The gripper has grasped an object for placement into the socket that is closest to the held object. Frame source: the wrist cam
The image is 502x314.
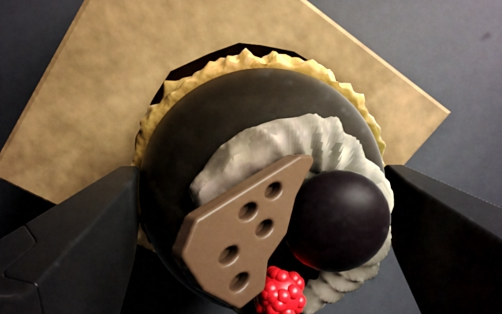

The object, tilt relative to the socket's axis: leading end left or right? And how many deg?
0.2° right

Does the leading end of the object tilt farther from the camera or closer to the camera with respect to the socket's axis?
farther

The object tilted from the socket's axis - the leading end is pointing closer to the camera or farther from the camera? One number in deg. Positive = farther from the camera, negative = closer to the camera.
4.4

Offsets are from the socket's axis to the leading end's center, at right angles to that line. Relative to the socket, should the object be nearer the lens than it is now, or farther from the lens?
Farther

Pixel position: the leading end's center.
[256, 173]

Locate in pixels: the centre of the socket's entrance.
[248, 152]

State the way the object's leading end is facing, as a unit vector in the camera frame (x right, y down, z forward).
[-0.09, -0.37, 0.93]

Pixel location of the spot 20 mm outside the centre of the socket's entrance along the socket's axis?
[256, 184]

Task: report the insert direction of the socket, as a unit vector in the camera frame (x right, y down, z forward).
[-0.11, -0.43, 0.89]

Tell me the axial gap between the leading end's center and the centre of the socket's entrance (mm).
22

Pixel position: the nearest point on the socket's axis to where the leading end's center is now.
[257, 187]

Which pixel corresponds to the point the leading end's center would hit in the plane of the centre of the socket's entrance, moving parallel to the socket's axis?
[247, 140]
